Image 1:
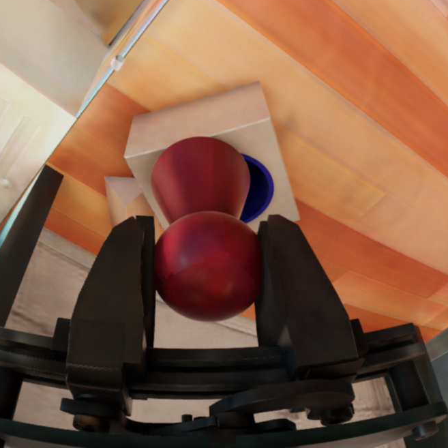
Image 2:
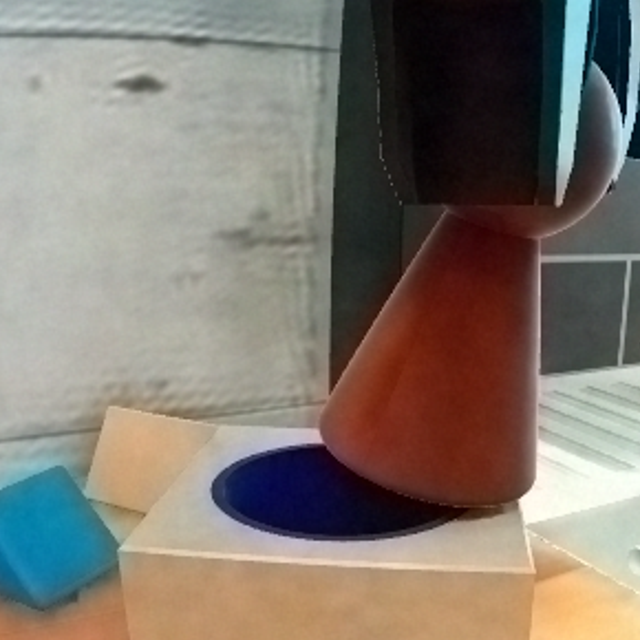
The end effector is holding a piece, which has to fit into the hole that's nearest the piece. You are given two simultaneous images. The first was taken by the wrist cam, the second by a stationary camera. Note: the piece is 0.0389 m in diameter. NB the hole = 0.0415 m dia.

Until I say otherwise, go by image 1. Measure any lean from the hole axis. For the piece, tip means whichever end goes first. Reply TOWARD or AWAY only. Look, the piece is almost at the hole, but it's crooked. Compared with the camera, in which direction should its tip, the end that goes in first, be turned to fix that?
TOWARD
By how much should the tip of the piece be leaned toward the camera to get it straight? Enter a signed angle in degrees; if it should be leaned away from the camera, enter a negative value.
14°
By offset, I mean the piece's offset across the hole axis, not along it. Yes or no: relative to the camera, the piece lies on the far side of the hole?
No
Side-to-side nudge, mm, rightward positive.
8 mm
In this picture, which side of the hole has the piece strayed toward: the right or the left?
It has strayed toward the left.
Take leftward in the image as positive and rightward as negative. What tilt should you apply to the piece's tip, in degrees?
-2°
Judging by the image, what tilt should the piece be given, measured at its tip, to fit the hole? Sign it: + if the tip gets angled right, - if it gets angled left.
2°
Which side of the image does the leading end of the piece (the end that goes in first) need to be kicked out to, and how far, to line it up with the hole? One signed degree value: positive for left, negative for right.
-2°
